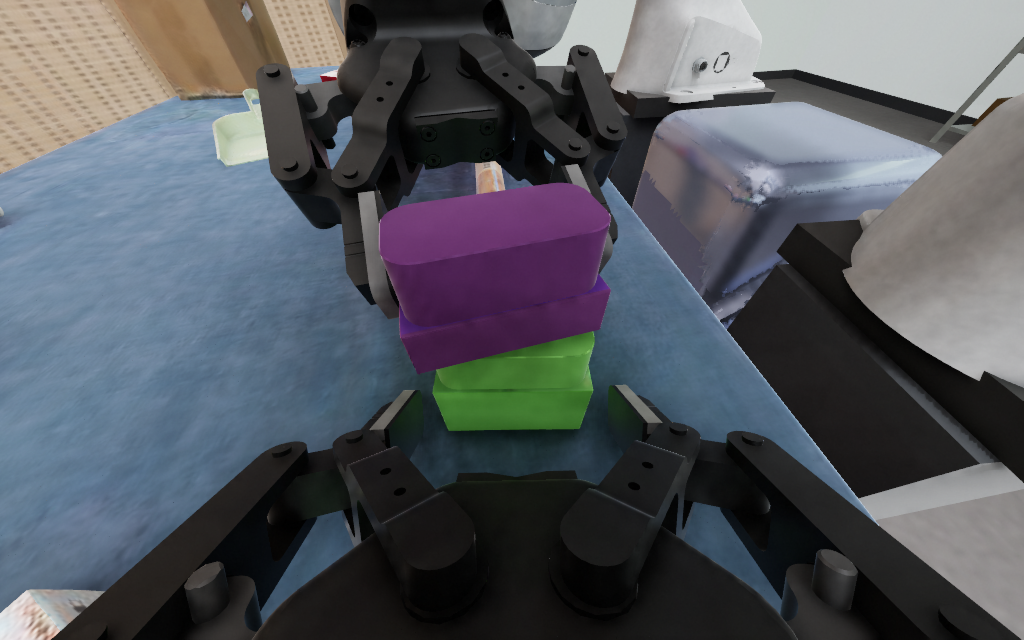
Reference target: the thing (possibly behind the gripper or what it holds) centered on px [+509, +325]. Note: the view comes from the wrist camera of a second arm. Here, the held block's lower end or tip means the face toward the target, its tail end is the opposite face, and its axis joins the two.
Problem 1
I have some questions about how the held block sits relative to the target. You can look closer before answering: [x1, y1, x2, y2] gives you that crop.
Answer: [340, 120, 670, 450]
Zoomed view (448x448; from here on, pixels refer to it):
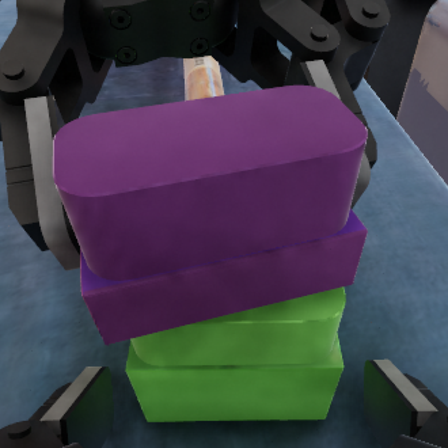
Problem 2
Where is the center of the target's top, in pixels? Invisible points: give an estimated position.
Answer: (230, 279)
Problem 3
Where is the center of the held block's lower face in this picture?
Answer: (220, 270)
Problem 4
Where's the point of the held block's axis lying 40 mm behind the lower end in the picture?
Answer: (211, 135)
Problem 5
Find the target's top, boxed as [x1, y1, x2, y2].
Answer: [116, 240, 346, 325]
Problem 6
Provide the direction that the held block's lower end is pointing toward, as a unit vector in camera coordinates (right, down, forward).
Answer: [0.02, 0.68, 0.73]
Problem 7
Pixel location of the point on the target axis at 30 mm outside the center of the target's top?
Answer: (226, 191)
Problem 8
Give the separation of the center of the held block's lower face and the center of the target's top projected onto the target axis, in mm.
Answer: 2.8 mm
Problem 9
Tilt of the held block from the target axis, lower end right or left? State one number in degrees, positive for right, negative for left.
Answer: 0
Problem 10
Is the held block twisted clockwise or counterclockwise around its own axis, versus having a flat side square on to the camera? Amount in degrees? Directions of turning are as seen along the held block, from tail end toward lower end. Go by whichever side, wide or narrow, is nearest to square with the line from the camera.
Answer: Counterclockwise, 12 degrees
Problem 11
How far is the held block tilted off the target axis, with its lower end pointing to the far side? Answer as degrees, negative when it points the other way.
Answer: -1
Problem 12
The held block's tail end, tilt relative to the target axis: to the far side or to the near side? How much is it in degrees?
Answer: Far side, 1 degree
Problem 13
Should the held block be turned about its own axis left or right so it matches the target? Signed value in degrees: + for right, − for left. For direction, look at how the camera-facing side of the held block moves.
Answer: -16
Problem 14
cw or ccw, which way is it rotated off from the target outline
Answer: ccw
